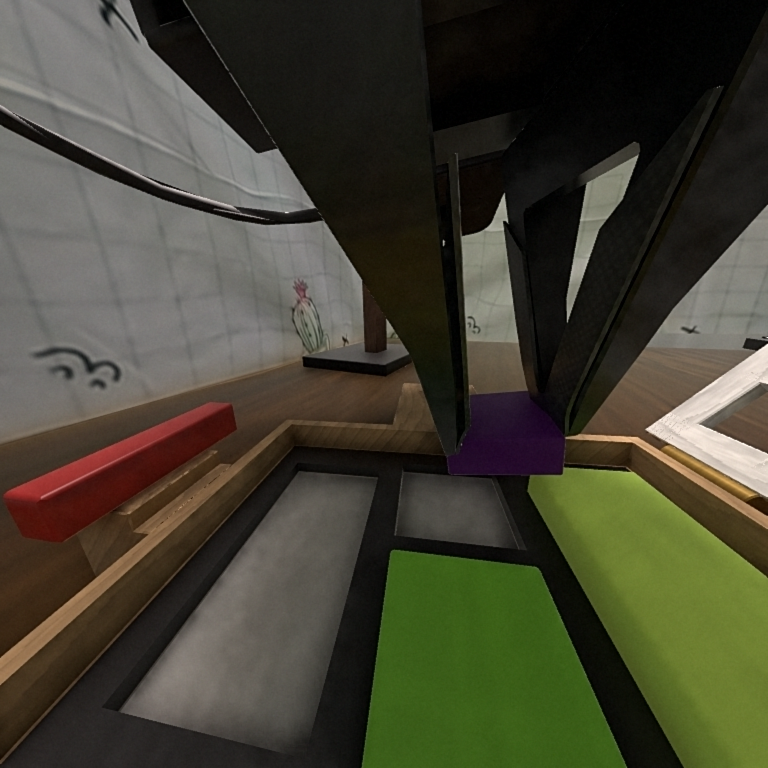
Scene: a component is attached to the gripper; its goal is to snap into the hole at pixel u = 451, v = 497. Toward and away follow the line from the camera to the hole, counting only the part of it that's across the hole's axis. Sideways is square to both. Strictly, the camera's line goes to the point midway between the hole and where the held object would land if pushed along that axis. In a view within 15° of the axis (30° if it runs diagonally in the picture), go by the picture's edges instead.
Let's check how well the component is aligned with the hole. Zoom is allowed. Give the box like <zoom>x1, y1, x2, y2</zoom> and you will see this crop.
<zoom>320, 350, 690, 720</zoom>
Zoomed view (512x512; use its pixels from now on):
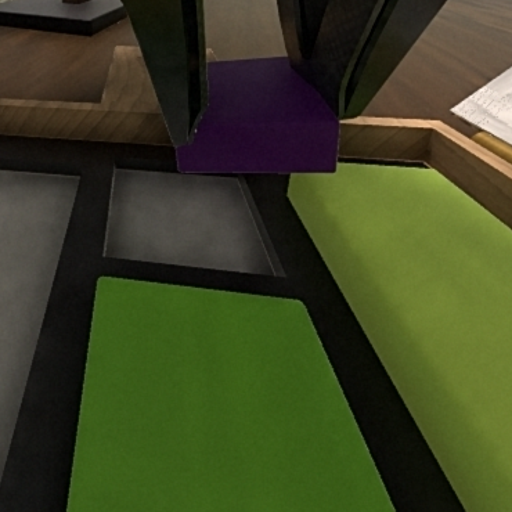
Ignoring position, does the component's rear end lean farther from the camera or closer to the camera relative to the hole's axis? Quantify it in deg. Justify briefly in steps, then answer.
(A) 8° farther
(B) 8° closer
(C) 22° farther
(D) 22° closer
If it were straight, the component would be seen about 62° from end-on
It's seen about 54° from end-on
Its rear end leans 62 - 54 = 8° closer to the camera, so its lower end points farther from the camera
=> B
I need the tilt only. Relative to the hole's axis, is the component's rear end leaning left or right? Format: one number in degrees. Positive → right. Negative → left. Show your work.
Lower end at [241, 130]
10 mm back along its center line: [239, 91]
If it were straight, that would be at [246, 88]
The difference has a component of 6.7 px left
At about 5.19 px/mm, that's 6.7 / 5.19 = 1.3 mm
Its rear end leans asin(1.3 / 10) = 7° that way, so its lower end points right
=> -7
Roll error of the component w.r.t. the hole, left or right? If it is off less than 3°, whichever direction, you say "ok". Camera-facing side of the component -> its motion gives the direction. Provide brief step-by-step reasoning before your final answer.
Across its lower end, its midline runs from [177, 132] to [310, 129]
Matched to the hole, that would run from [177, 135] to [308, 125]
So it's rolled about 5° left
=> left
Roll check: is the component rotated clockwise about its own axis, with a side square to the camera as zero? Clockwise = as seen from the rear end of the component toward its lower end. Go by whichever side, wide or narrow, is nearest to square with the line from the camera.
no
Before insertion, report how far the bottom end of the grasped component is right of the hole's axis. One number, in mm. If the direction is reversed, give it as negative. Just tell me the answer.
+10.3
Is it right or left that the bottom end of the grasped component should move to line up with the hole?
left
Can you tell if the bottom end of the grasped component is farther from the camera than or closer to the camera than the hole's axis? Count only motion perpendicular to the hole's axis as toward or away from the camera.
farther
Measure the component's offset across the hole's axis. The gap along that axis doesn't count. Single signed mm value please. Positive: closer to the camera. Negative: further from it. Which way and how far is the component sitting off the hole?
-13.4
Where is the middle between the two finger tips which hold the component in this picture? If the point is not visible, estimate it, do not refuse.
[243, 106]
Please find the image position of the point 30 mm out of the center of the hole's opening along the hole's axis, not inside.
[191, 66]
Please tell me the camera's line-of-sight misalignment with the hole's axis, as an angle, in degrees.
50
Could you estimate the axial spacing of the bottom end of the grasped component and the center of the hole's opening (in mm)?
11.7
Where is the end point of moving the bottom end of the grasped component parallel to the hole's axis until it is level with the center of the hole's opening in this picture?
[235, 175]
